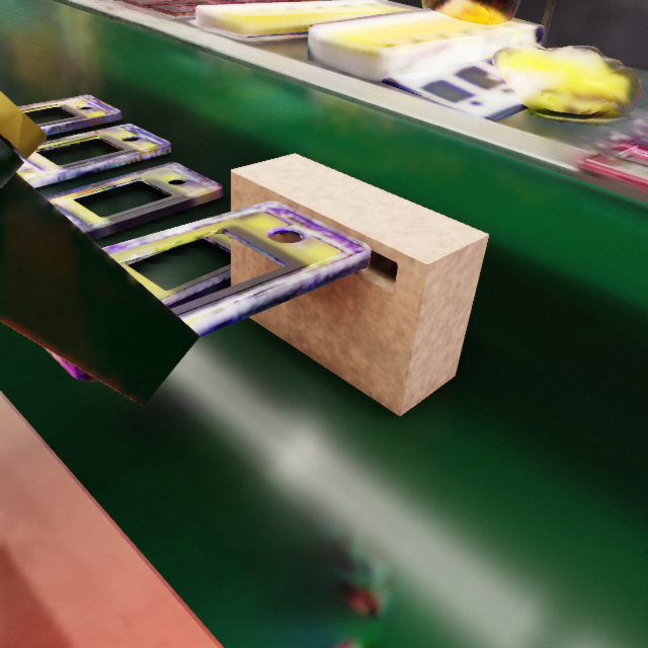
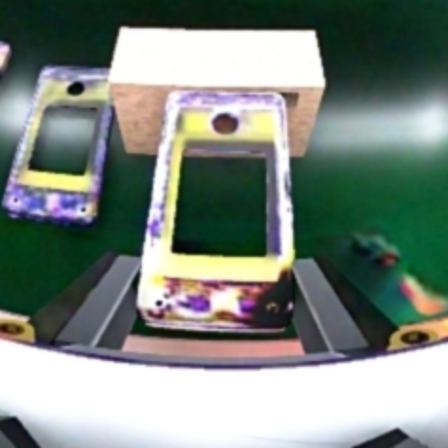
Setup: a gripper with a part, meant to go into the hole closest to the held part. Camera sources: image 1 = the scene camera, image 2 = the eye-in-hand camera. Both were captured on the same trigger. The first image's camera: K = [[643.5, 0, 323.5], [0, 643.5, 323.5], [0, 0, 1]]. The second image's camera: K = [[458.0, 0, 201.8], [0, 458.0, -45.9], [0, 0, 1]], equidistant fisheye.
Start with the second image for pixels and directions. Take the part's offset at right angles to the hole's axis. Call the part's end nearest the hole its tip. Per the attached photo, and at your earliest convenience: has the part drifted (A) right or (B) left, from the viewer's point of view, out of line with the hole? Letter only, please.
B
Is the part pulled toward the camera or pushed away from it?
pulled
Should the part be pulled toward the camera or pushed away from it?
pushed
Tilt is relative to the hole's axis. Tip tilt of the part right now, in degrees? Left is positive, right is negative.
-2°
